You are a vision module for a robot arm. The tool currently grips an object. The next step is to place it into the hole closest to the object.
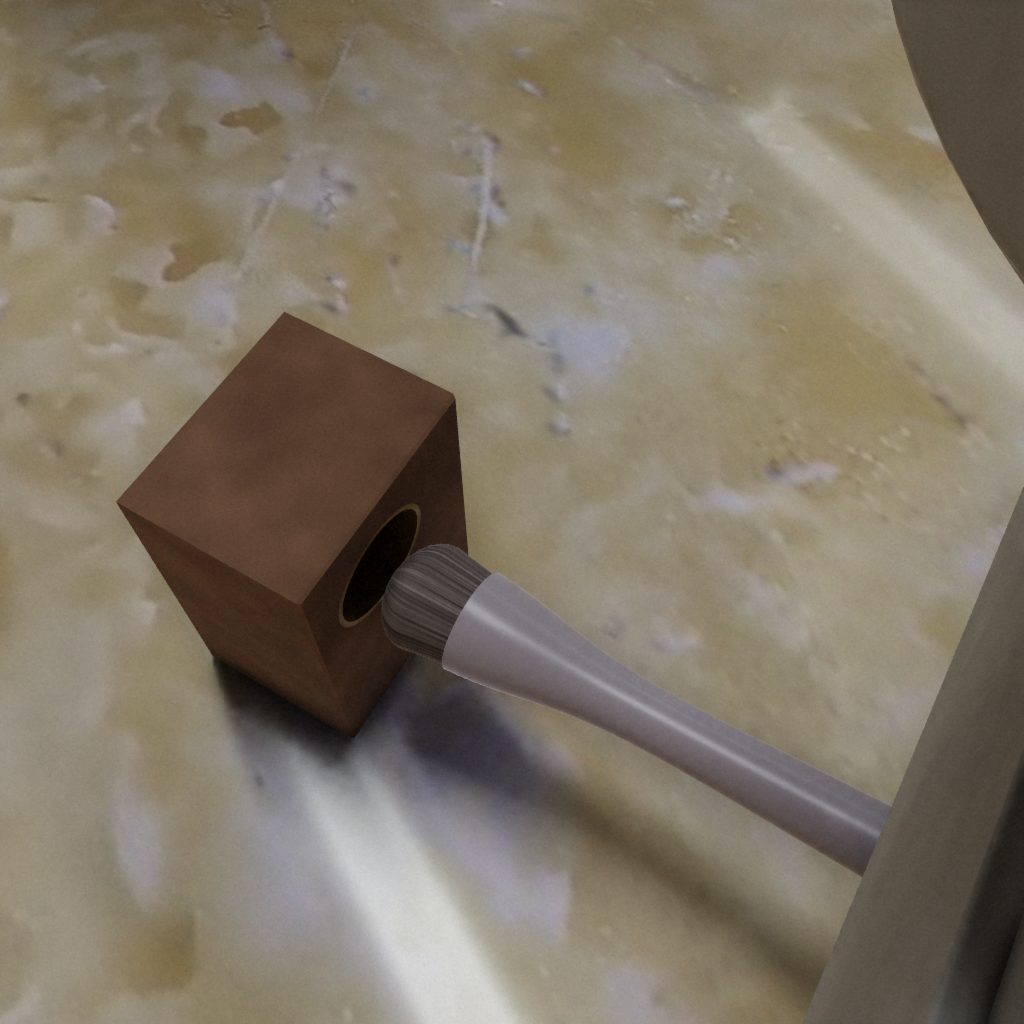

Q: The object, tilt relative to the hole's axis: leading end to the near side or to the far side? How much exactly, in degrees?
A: far side, 1°

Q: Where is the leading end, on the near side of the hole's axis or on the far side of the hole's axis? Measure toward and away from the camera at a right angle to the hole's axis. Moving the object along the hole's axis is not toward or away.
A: far side

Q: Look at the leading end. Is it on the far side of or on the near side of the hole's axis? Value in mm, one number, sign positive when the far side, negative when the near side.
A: +2
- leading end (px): [394, 578]
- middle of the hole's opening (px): [381, 565]
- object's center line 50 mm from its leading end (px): [706, 748]
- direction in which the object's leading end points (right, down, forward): [-0.86, -0.44, 0.27]
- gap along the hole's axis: 2 mm
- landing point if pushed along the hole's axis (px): [381, 571]
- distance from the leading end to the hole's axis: 2 mm
